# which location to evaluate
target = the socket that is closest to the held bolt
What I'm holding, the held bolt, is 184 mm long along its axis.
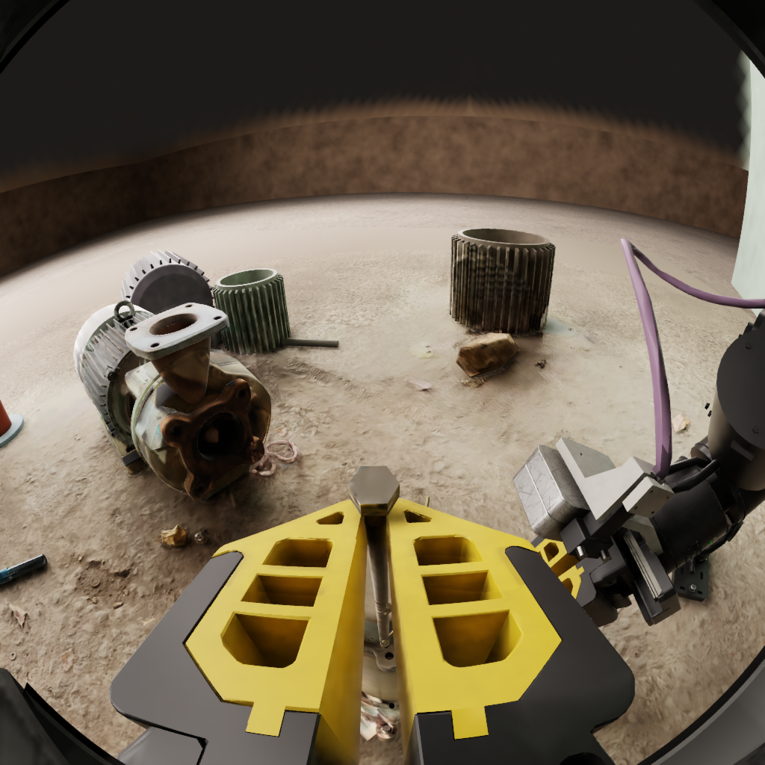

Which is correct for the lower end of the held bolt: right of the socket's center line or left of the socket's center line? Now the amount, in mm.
left, 2.3 mm
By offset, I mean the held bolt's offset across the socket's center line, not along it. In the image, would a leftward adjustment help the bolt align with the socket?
No
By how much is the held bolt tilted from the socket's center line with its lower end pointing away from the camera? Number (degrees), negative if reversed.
+11
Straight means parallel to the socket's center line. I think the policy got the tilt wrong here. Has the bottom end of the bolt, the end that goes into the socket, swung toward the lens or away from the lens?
away
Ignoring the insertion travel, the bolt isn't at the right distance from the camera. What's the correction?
Move it farther from the camera.
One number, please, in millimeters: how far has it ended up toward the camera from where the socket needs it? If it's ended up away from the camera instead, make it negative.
+4.3 mm
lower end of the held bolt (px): (384, 644)
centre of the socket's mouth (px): (389, 656)
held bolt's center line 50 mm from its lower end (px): (383, 628)
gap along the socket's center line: 34.9 mm
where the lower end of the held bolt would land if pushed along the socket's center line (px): (386, 661)
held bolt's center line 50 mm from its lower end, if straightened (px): (382, 611)
